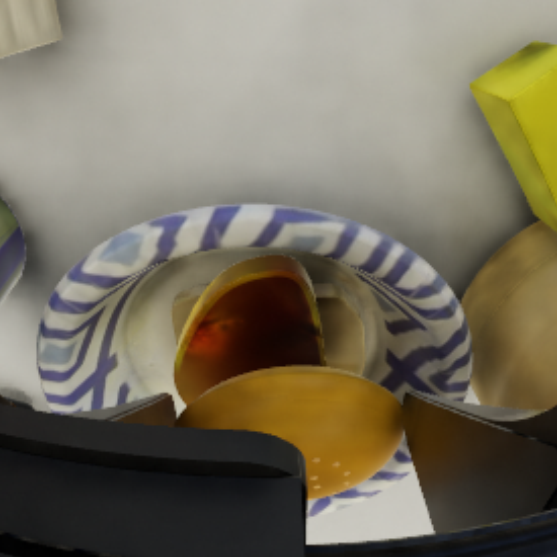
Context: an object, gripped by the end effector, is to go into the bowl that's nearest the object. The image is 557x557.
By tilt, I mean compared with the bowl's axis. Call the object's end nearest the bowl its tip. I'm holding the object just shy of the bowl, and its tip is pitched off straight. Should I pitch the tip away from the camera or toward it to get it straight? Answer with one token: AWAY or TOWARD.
AWAY

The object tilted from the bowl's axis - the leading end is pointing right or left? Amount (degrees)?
1° left

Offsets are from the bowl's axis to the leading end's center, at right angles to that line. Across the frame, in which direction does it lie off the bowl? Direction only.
right

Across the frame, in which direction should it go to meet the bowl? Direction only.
left
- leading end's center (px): (286, 426)
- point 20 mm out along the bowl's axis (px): (256, 457)
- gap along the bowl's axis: 8 mm
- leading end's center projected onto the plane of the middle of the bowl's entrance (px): (284, 409)
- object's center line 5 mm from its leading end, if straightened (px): (287, 437)
